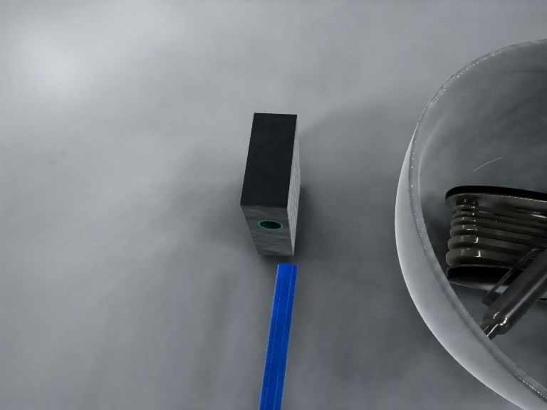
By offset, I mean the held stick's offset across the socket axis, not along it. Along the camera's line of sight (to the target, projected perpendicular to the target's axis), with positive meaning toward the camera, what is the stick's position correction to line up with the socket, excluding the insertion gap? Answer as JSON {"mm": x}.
{"mm": 3.9}

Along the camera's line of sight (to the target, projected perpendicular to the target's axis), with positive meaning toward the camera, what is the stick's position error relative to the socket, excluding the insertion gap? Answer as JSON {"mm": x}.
{"mm": -3.9}

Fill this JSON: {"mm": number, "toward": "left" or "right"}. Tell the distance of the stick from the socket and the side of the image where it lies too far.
{"mm": 9.0, "toward": "right"}
